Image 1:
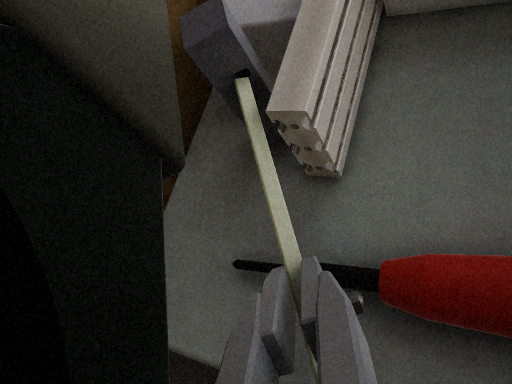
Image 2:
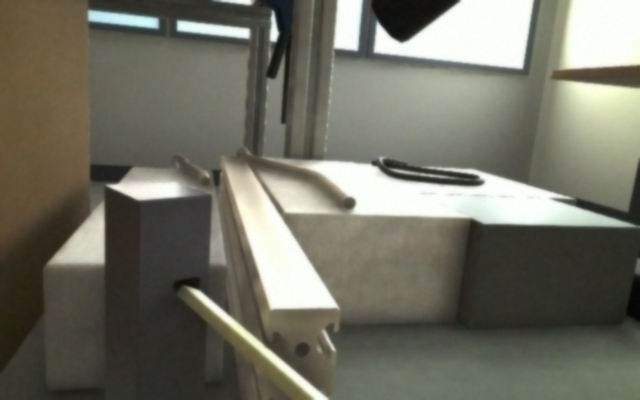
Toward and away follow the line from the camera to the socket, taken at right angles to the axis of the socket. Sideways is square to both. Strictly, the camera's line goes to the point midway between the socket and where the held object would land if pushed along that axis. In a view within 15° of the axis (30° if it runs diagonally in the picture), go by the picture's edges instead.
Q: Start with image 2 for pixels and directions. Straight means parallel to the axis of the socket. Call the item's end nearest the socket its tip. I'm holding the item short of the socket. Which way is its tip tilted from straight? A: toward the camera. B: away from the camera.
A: A
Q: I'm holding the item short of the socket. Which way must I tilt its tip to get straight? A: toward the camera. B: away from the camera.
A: B
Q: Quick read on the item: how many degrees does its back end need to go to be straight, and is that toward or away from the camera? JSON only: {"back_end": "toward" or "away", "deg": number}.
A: {"back_end": "toward", "deg": 3.6}
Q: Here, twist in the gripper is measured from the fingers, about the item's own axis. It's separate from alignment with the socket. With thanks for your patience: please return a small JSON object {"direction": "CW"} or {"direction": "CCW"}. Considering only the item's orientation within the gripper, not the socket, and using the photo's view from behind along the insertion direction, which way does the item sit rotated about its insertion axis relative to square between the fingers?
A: {"direction": "CW"}
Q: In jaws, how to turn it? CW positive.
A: -23.5°
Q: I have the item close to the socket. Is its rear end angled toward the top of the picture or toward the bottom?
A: Bottom
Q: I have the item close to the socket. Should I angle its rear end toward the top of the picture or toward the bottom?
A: Top
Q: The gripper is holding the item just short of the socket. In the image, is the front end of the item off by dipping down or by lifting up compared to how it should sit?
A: up
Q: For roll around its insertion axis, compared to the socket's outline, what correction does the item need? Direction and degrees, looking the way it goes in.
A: Counterclockwise 27.3°
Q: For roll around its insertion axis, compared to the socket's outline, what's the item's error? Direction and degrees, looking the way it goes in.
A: Clockwise 27.3°
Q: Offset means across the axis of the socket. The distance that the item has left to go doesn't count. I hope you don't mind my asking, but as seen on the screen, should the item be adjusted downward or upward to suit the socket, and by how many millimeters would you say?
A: Upward, 1.1 mm
